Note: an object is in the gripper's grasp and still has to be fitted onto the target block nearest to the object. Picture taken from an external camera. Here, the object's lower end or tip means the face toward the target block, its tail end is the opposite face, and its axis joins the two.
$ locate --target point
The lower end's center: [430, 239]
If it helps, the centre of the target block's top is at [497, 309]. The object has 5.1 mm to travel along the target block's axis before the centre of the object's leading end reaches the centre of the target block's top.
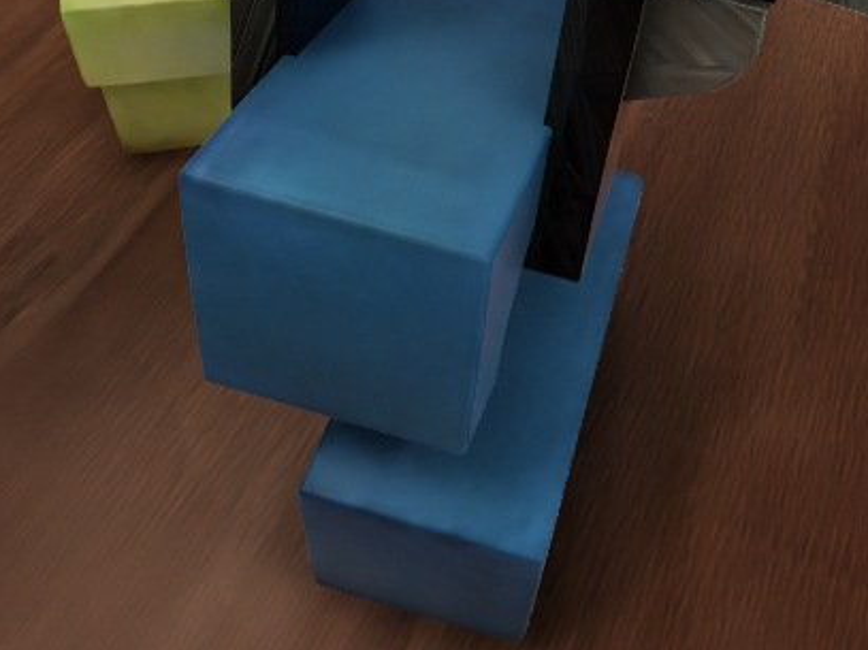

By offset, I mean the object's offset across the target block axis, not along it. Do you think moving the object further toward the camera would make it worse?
No
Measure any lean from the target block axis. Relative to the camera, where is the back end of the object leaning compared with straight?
Away from the camera
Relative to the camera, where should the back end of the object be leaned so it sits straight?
Toward the camera
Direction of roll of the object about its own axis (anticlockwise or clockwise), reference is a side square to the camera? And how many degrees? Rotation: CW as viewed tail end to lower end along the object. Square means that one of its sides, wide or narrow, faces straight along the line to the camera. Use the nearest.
Clockwise, 17 degrees
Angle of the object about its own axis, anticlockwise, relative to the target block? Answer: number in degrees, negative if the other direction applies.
-1
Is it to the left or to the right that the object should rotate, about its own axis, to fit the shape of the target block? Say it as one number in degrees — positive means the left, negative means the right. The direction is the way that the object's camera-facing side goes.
-1
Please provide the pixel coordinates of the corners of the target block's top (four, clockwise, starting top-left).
[461, 124], [648, 174], [546, 565], [290, 494]
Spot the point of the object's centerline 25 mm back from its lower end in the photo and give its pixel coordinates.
[444, 77]
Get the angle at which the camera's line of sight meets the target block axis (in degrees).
34 degrees
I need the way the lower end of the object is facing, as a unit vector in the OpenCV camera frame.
[-0.17, 0.76, 0.63]
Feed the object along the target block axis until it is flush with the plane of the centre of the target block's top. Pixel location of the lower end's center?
[430, 263]
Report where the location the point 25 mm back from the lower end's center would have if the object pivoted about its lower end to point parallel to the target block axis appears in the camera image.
[435, 97]
